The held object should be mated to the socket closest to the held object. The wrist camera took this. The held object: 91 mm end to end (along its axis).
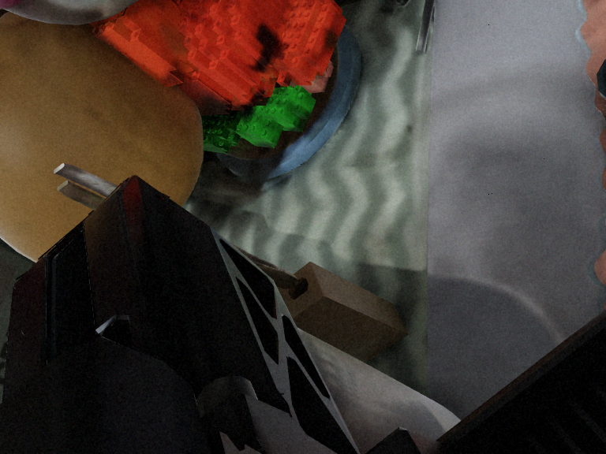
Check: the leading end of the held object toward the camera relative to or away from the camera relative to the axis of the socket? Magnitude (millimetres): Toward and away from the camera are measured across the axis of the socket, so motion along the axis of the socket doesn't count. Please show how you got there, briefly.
Leading end at (293, 284), socket at (298, 288)
Gap along the axis ≈ 0.4 mm
Pushed straight in, it lands at (294, 284)
Its miss has a component of 5.0 px away from the camera
Scale that way ≈ 2.37 px/mm
Offset = 5.0 / 2.37 = 2.1 mm
Final answer: away, 2.1 mm
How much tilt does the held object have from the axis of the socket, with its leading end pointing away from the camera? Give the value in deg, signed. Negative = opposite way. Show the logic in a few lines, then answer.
If it were straight, the held object would be seen about 42° from end-on
It's seen about 30° from end-on
Its rear end leans 42 - 30 = 12° toward the camera, so its leading end points away from the camera
Final answer: 12
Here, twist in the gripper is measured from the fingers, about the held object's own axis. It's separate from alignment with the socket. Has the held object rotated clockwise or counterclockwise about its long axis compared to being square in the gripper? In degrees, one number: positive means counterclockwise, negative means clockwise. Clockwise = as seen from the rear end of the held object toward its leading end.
-12
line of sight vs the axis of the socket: 42°
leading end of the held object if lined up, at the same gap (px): (297, 288)
